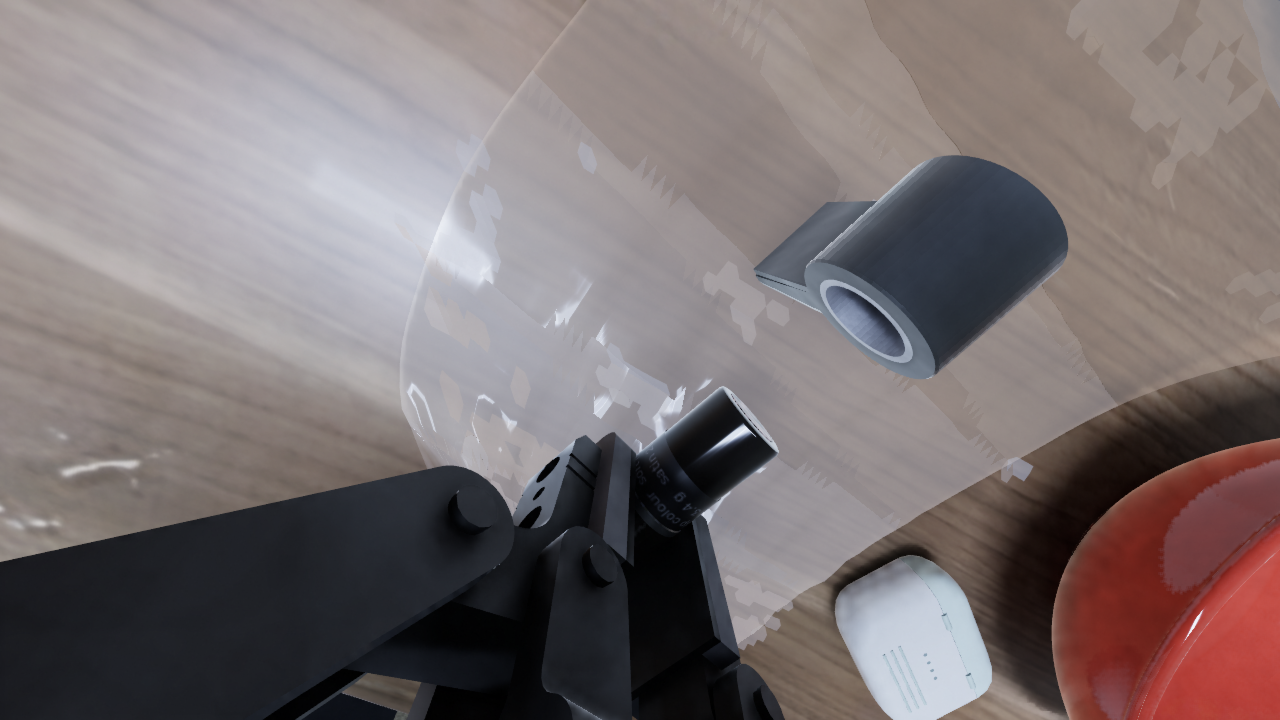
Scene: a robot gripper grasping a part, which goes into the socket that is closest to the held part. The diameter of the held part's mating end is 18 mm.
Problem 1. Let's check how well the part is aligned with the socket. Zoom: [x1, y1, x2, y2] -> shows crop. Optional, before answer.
[610, 210, 1010, 610]
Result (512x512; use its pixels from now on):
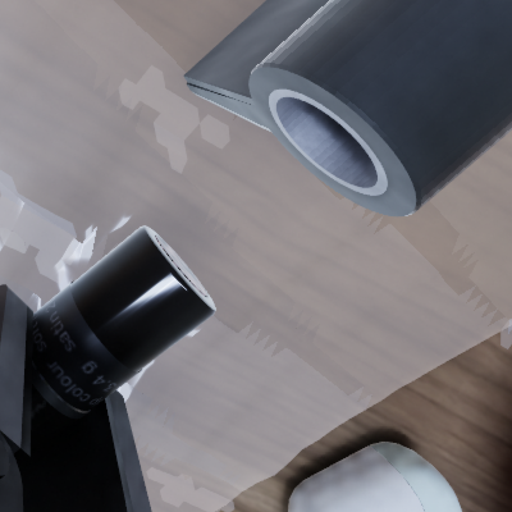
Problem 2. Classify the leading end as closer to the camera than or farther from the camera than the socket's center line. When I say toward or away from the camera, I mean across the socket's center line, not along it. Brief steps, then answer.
Leading end at [181, 264], socket at [323, 142]
Gap along the axis ≈ 31.0 mm
Pushed straight in, it lands at [328, 136]
Its miss has a component of 8.6 px closer to the camera
Scale that way ≈ 2.29 px/mm
Offset = 8.6 / 2.29 = 3.8 mm
So: Closer
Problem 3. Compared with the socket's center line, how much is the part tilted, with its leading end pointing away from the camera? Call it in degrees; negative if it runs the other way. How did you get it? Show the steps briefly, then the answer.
Leading end at [181, 264]
30 mm back along its center line: [47, 371]
If it were straight, that would be at [46, 383]
The difference has a component of 6.2 px farther from the camera
At about 1.63 px/mm, that's 6.2 / 1.63 = 3.8 mm
Its tail end leans asin(3.8 / 30) = 7° that way, so its leading end points closer to the camera
So: -7
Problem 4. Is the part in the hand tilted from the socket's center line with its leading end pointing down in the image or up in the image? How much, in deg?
3° down
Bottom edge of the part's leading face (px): [219, 309]
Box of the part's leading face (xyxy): [145, 222, 219, 310]
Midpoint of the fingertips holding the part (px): [22, 392]
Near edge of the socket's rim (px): [342, 126]
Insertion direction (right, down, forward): [0.74, -0.67, -0.07]
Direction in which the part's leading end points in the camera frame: [0.73, -0.65, -0.20]
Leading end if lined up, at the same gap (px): [182, 266]
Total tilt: 8°
